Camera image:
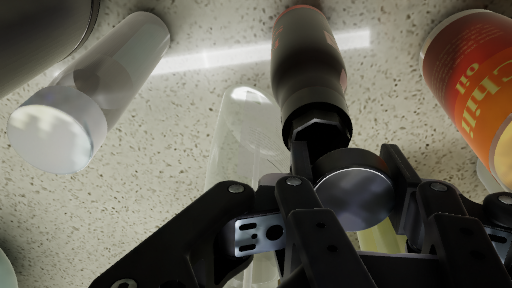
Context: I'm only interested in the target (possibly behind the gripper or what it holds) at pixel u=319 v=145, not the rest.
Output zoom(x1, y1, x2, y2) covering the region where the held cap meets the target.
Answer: zoom(250, 90, 440, 280)
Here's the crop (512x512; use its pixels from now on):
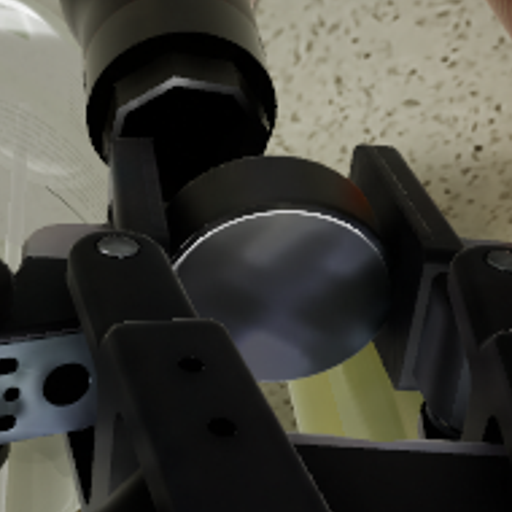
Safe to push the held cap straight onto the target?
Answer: Not yet. Move the held cap 8 mm to the left and 5 mm toward the viewer. Then push it straight on.
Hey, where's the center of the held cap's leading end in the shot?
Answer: (262, 244)
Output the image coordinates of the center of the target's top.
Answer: (186, 148)
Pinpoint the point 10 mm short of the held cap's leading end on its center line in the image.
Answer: (273, 288)
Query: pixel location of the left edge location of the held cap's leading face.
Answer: (154, 264)
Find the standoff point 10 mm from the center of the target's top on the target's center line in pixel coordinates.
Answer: (192, 183)
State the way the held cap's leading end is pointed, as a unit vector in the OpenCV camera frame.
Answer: [0.06, -0.53, 0.85]
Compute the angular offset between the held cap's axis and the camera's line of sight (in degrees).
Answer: 38 deg
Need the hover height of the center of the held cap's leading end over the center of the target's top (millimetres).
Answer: 22 mm
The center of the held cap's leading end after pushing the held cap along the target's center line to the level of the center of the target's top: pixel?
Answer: (242, 162)
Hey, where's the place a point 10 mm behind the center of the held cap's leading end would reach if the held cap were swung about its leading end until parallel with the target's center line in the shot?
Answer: (273, 289)
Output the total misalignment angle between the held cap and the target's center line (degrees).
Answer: 2 deg
